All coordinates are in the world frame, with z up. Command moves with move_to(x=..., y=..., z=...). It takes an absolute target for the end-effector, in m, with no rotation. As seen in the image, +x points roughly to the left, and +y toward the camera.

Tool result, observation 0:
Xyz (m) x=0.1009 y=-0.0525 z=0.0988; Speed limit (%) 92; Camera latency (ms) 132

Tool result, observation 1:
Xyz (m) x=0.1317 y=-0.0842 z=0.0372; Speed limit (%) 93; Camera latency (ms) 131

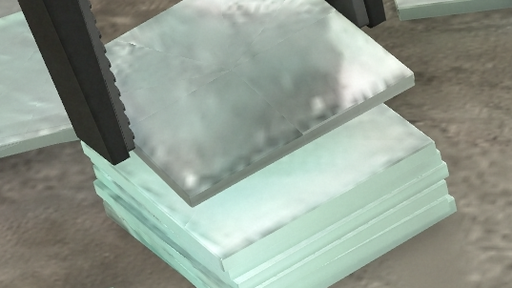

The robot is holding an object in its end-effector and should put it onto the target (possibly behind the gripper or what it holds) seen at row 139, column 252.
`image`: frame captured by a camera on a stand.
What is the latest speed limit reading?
93%
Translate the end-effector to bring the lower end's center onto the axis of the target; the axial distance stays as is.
move_to(x=0.1310, y=-0.0844, z=0.0372)
